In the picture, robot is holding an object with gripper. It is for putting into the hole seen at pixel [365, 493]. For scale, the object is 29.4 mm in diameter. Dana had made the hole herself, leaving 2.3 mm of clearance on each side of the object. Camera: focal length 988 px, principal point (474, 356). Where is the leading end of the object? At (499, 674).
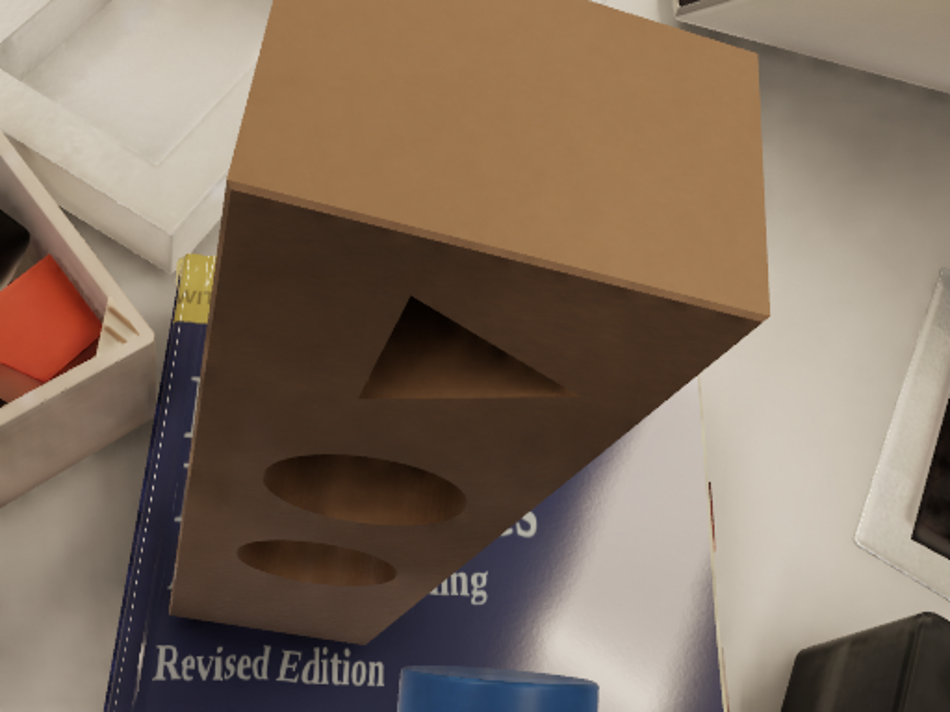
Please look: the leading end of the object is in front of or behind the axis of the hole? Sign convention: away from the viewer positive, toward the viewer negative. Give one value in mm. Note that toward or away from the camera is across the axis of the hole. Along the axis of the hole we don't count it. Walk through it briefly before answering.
Leading end at (499, 674), hole at (365, 493)
Gap along the axis ≈ 27.6 mm
Pushed straight in, it lands at (513, 498)
Its miss has a component of 11.9 px toward the viewer
Scale that way ≈ 1.99 px/mm
Offset = 11.9 / 1.99 = 6.0 mm
Answer: -6.0
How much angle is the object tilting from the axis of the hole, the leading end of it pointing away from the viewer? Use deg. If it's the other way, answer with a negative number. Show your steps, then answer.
If it were straight, the object would be seen about 81° from end-on
It's seen about 93° from end-on
Its rear end leans 93 - 81 = 12° away from the viewer, so its leading end points toward the viewer
Answer: -12
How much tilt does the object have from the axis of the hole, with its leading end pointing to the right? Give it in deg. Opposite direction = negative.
-2
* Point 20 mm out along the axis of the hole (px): (347, 613)
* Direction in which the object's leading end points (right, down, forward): [0.07, -0.97, 0.25]
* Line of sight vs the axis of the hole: 72°
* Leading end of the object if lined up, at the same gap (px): (339, 663)
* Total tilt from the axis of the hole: 13°
